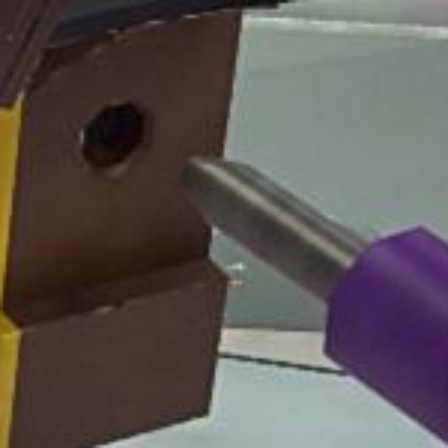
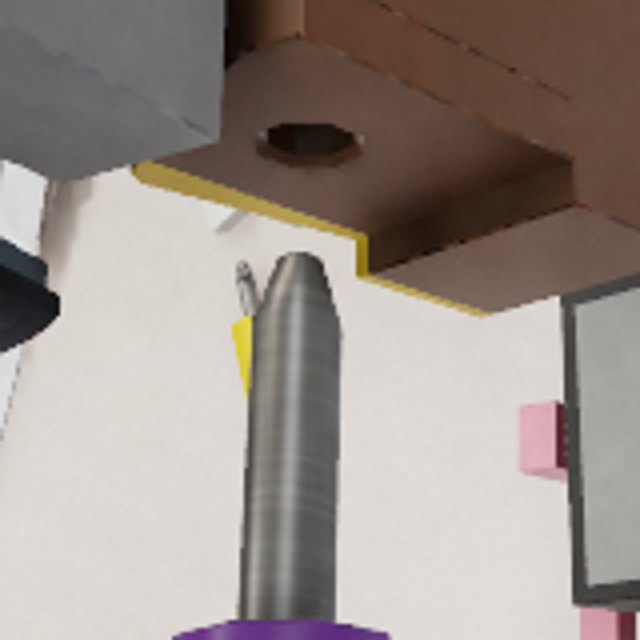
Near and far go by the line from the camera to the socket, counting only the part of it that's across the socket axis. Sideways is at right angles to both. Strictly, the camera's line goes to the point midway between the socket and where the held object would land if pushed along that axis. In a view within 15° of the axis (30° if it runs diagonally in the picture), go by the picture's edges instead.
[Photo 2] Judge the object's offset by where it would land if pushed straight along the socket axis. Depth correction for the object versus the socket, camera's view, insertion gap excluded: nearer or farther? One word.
farther
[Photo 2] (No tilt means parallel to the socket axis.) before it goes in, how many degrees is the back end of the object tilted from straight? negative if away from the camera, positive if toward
+6°
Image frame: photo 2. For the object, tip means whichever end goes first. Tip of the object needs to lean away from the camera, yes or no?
No
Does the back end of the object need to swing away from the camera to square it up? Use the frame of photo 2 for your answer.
Yes
